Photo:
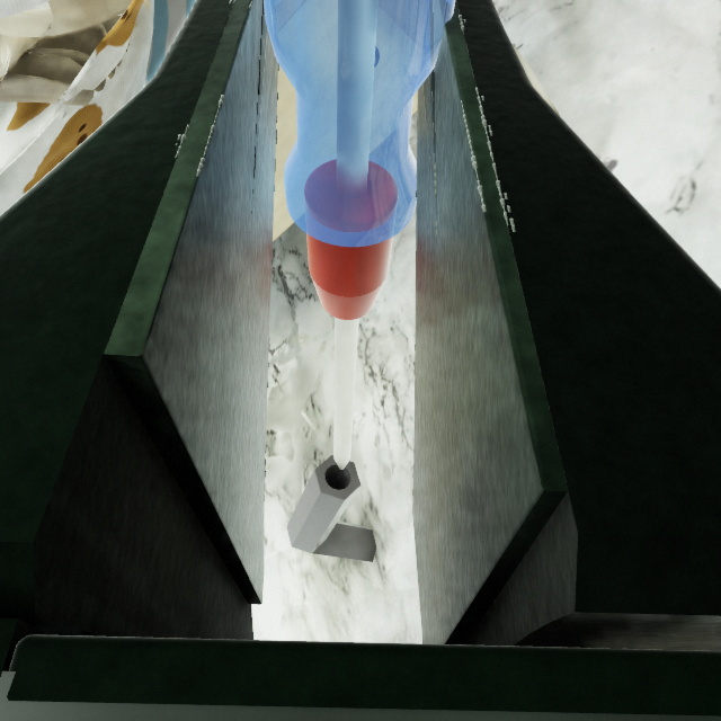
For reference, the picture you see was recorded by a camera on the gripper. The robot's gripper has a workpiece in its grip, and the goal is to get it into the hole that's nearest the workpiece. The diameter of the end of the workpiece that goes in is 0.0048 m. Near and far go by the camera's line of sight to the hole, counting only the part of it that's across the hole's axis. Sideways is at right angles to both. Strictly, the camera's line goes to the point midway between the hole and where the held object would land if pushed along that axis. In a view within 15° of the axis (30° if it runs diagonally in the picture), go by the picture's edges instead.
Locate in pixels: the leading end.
[341, 467]
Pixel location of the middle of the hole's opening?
[337, 477]
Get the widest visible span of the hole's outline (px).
27
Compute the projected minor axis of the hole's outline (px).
24
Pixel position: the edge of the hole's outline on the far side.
[343, 466]
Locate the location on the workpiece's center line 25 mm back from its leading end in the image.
[343, 430]
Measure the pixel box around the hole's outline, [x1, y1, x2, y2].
[325, 464, 350, 489]
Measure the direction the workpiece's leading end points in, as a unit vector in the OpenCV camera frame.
[-0.04, 0.52, 0.85]
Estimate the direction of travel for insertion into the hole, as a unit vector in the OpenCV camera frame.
[-0.26, 0.55, 0.80]
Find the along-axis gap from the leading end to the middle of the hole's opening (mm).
7.3
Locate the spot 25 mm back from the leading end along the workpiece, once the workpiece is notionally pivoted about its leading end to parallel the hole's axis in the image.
[363, 428]
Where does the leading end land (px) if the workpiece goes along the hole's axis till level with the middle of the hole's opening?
[336, 477]
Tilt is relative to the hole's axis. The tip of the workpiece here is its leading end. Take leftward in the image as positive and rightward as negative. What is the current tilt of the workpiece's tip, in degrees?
-10°
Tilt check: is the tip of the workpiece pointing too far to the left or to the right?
right
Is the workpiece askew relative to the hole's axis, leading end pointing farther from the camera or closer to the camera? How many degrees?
8° farther
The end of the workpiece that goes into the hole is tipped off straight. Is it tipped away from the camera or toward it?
away
